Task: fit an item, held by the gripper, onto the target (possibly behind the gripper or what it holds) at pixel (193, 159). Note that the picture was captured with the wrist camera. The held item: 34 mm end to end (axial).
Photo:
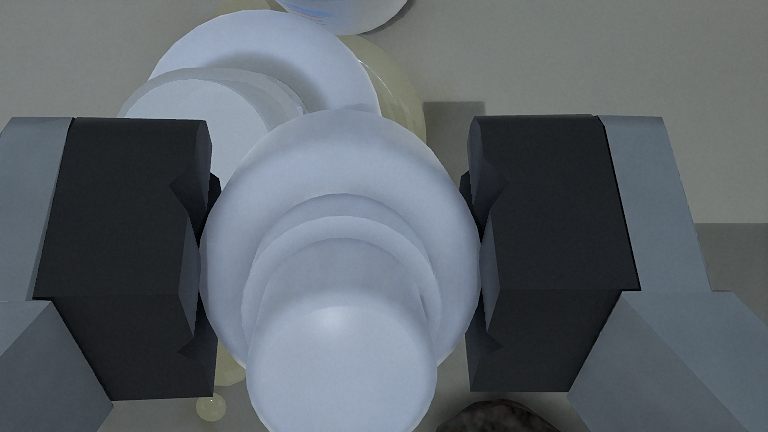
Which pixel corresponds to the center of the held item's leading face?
(341, 227)
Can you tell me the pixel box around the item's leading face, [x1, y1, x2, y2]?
[222, 109, 458, 337]
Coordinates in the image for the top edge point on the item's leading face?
(340, 108)
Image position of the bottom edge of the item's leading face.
(342, 339)
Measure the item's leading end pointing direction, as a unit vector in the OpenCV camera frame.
[-0.05, -0.23, 0.97]
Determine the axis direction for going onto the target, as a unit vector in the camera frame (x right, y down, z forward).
[-0.01, -0.14, 0.99]
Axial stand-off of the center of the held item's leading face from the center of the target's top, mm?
Can't tell exactly when looking along the axis: about 1 to 12 mm. A side view would help.
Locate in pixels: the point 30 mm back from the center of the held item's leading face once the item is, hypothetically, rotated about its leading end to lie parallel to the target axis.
(322, 307)
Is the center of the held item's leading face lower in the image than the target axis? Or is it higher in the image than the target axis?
Lower
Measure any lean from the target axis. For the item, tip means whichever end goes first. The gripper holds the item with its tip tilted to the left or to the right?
The tip is tilted to the left.
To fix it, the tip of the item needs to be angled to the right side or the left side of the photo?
It needs to be angled to the right side.
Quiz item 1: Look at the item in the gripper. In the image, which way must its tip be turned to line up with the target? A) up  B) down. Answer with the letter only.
B
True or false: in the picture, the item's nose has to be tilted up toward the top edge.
False
